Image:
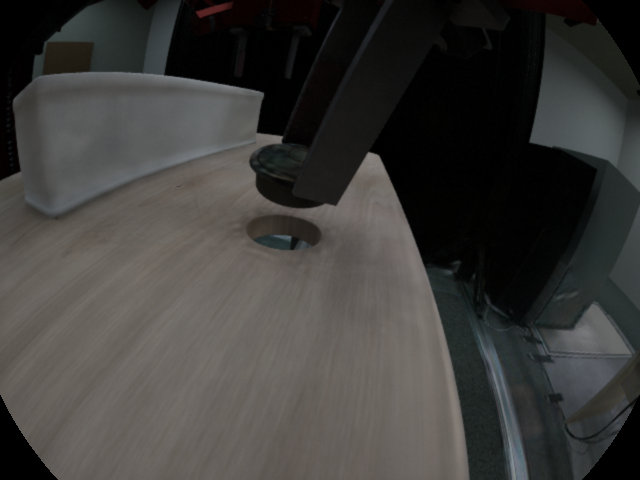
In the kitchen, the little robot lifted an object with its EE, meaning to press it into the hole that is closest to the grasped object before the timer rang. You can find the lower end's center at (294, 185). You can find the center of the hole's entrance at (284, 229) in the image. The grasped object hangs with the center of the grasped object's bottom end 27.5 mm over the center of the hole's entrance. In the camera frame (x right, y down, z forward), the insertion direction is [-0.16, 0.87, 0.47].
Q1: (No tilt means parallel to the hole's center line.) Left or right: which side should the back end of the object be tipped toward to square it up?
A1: Left
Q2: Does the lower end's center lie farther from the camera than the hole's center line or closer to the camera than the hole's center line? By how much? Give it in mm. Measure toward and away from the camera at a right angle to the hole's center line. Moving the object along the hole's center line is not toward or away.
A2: 0 mm
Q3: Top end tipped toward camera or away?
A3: toward
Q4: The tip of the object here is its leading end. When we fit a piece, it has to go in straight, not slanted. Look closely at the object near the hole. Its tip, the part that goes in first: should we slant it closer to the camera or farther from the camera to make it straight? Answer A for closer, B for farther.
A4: A
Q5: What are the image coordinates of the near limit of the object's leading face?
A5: (291, 208)
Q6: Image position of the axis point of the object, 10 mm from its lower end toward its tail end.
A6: (297, 169)
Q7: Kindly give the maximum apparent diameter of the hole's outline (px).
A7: 76
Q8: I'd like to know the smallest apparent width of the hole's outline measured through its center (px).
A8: 35
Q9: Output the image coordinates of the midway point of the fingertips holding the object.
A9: (305, 165)
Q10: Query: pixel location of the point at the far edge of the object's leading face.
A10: (296, 167)
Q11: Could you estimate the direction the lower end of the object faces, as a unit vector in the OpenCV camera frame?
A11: [-0.21, 0.71, 0.67]
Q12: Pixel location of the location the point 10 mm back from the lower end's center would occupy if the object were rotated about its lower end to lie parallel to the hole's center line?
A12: (297, 167)
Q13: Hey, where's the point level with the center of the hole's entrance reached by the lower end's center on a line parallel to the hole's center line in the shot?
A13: (288, 230)
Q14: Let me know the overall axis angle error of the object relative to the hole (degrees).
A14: 15
